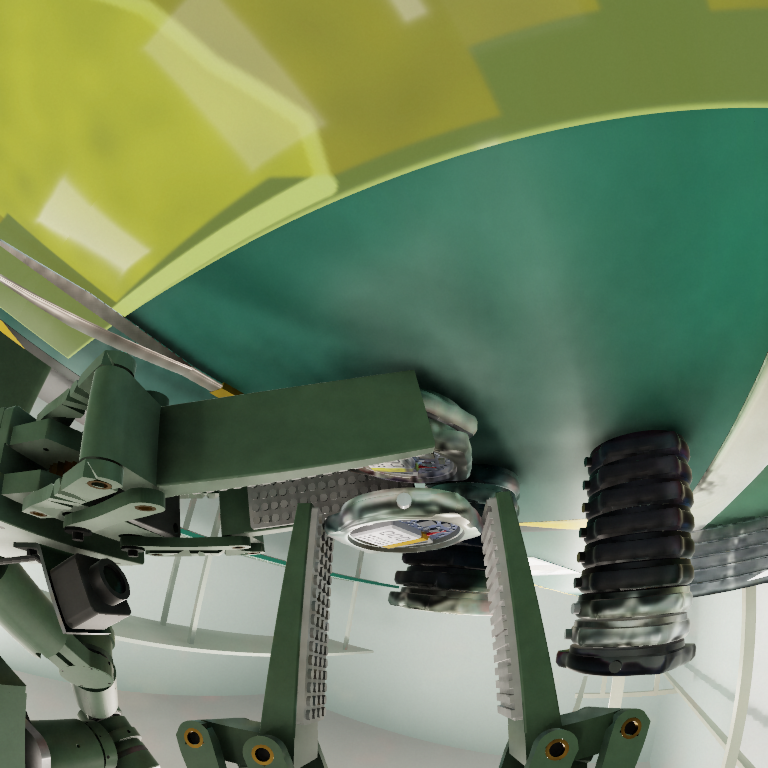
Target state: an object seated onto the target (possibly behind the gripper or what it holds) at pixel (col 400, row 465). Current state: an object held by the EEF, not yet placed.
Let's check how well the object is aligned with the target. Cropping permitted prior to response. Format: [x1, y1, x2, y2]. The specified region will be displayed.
[270, 310, 540, 580]
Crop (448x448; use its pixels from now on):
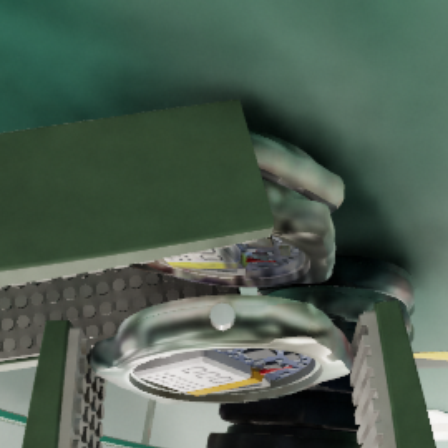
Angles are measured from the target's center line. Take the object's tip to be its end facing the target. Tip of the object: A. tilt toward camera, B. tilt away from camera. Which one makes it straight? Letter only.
A
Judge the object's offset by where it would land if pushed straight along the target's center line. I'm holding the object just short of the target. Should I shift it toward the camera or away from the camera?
I should shift it toward the camera.
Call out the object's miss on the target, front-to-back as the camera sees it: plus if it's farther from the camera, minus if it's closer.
+4.2 mm
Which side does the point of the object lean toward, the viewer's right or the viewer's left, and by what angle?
The viewer's left, 9°
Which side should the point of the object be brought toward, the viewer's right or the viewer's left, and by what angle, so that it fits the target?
The viewer's right, 9°
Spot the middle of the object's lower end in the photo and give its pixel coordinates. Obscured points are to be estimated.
(224, 334)
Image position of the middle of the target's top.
(216, 258)
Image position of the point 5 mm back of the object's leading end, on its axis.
(225, 357)
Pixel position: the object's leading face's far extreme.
(220, 365)
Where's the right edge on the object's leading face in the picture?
(329, 330)
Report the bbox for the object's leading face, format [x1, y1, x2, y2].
[116, 291, 331, 365]
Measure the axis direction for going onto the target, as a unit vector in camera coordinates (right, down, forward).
[0.15, -0.85, 0.50]
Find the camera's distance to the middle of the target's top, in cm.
13.1 cm
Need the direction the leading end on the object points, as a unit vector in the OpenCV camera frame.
[-0.01, -0.78, 0.63]
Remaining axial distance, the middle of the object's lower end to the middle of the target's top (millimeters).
14.4 mm
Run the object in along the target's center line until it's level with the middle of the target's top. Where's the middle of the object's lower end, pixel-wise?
(233, 267)
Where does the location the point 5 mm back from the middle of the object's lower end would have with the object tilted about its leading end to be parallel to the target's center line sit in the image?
(220, 358)
